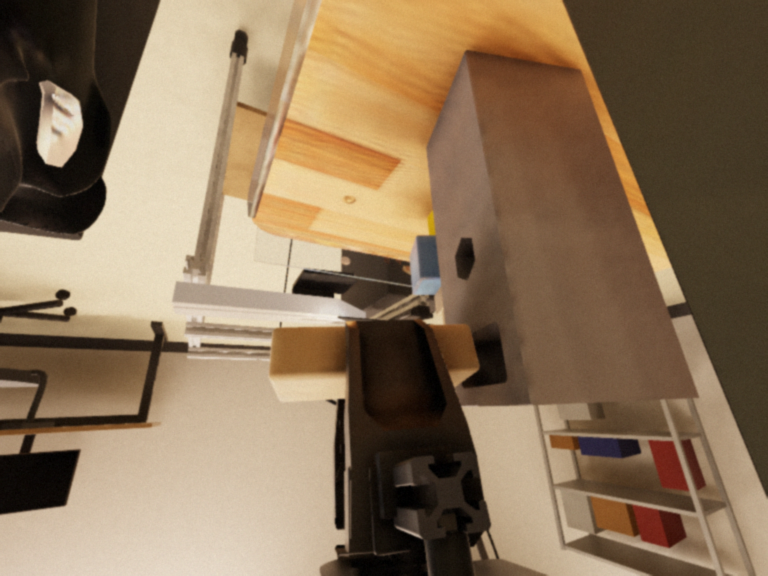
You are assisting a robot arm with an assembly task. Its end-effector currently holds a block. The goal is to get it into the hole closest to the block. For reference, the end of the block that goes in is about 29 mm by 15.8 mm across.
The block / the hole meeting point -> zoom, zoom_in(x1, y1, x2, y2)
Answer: zoom_in(230, 140, 550, 460)
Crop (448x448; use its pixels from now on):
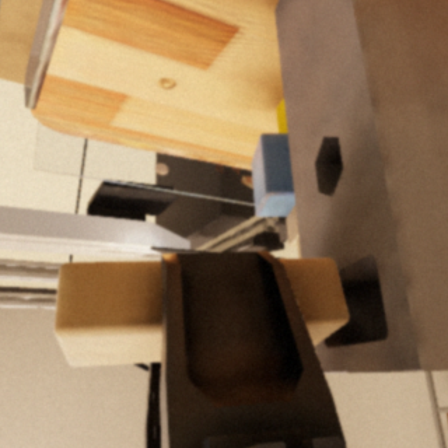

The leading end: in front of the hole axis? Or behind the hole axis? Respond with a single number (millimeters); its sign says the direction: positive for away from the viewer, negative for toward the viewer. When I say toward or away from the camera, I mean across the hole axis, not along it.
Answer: 8.6

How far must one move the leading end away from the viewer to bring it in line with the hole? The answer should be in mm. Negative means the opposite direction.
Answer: -8.6

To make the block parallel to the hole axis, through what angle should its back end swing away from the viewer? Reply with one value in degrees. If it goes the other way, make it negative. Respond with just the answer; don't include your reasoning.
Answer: 0

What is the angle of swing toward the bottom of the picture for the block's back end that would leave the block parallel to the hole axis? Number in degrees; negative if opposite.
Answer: -1

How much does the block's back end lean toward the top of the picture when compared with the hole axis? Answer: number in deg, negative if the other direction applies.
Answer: -1

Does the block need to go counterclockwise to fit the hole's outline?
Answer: No

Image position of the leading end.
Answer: (321, 308)

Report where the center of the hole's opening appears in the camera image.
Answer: (347, 305)

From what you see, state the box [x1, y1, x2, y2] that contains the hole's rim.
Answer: [317, 252, 389, 348]

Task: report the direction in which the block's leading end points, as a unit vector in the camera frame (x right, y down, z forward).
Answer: [0.98, 0.01, 0.19]

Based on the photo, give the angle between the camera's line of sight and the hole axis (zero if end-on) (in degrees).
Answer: 63

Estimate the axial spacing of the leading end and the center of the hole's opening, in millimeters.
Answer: 2.8

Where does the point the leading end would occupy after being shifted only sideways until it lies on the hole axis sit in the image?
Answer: (336, 305)

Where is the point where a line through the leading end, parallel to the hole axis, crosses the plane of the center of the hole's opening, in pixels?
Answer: (331, 308)
